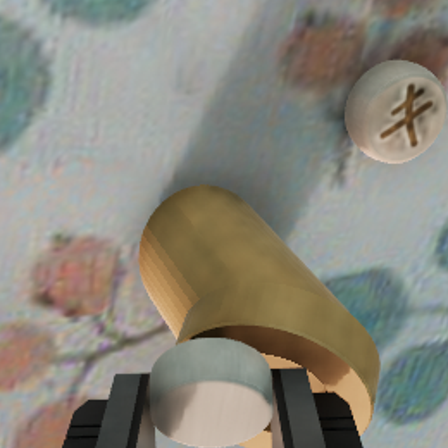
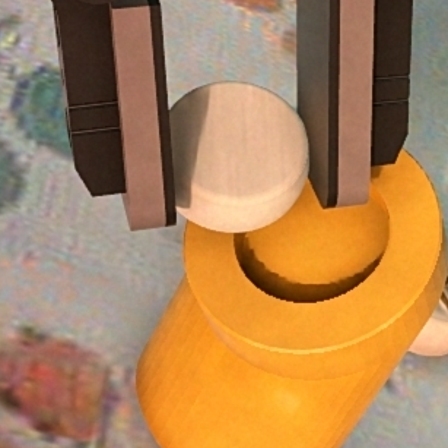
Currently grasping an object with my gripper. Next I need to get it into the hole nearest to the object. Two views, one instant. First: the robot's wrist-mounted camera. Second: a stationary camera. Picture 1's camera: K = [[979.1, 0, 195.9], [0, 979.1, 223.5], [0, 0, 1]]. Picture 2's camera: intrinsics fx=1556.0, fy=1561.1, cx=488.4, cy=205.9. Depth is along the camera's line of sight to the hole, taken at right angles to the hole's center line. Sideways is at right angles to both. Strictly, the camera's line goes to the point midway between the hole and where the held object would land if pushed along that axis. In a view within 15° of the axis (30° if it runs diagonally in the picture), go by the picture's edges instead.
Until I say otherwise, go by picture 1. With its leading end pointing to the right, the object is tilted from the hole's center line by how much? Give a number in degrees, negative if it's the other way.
-16.0

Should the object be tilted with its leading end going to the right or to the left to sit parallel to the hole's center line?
Right

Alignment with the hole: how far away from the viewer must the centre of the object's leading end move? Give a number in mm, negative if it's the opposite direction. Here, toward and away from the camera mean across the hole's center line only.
9

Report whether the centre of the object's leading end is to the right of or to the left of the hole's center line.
Left

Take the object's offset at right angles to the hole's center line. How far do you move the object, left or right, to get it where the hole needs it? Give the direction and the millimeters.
12 mm right
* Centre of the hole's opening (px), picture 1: [268, 394]
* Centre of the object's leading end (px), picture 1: [210, 372]
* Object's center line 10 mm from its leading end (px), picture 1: [212, 415]
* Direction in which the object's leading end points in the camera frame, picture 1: [-0.02, -0.71, 0.71]
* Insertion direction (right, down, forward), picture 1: [0.26, -0.66, 0.70]
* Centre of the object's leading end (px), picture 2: [230, 172]
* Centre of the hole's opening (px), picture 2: [311, 231]
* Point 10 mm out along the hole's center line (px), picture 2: [301, 201]
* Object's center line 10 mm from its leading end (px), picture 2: [235, 139]
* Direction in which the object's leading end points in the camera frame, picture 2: [-0.21, 0.51, 0.84]
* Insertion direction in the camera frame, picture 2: [0.07, 0.49, 0.87]
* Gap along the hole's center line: 6 mm
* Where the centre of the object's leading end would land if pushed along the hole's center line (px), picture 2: [238, 190]
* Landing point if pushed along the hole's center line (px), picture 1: [217, 350]
